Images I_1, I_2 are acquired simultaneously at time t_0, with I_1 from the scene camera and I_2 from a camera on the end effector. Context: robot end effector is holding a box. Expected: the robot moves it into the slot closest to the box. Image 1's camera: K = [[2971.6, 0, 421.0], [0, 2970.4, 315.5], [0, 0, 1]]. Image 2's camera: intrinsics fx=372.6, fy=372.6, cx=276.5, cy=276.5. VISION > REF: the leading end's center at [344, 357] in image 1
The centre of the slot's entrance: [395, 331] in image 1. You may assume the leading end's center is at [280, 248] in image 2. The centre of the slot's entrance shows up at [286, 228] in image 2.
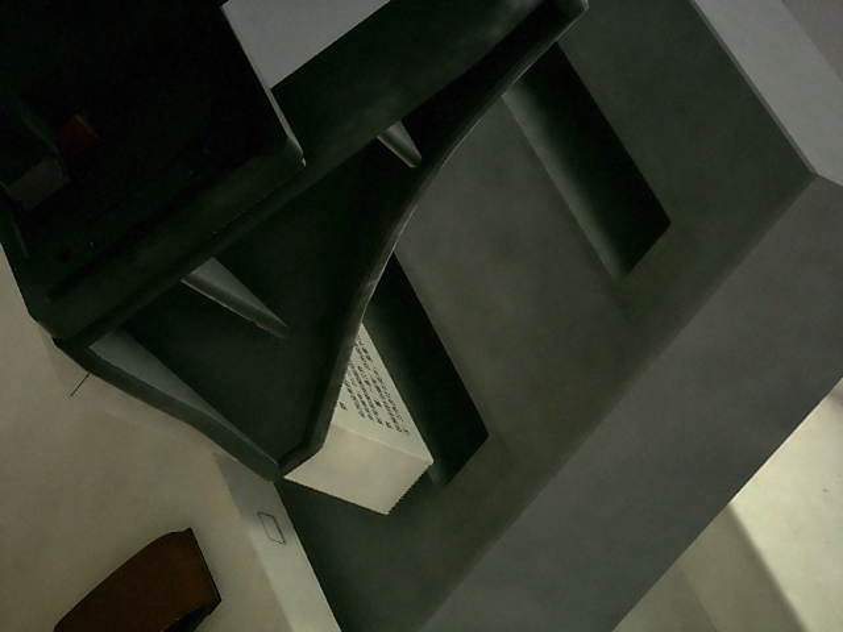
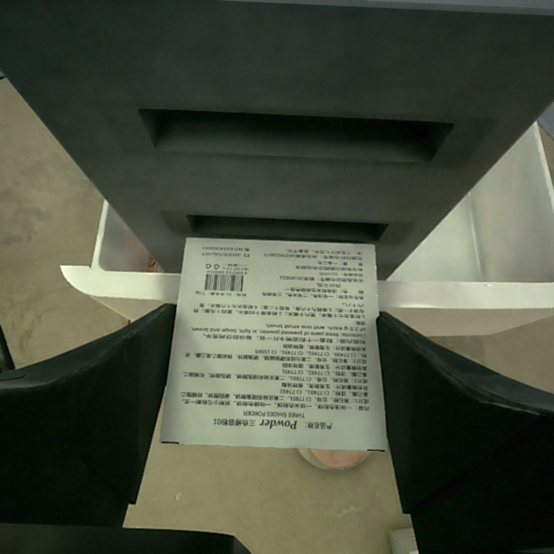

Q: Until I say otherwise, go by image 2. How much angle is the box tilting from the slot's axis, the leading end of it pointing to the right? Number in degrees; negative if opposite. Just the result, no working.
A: -0.4
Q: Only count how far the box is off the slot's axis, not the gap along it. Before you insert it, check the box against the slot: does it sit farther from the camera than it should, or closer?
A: Farther
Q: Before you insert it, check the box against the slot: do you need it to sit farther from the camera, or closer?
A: Closer
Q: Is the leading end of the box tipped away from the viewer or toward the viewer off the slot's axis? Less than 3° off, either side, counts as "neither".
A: neither
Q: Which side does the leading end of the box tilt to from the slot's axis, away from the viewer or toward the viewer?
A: Away
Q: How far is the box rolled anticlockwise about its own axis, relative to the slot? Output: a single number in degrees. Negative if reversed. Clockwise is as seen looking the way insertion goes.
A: 0.3
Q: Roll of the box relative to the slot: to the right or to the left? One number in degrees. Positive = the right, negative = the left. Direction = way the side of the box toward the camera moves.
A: -0.3
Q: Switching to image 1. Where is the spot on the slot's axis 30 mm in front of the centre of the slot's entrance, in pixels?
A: [279, 286]
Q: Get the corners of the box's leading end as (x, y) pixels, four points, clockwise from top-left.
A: [305, 210], [435, 462], [387, 517], [262, 262]
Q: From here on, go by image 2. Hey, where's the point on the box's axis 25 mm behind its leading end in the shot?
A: [278, 304]
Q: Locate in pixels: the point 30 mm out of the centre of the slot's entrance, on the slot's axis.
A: [283, 300]
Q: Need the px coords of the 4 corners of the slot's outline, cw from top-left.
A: [185, 214], [389, 223], [378, 241], [193, 232]
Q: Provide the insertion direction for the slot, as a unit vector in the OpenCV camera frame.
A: [0.04, -0.95, 0.32]
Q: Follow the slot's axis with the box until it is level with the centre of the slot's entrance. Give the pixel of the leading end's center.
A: [280, 239]
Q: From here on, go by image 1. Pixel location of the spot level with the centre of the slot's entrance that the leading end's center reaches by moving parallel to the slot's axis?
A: [360, 363]
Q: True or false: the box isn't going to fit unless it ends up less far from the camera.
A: True
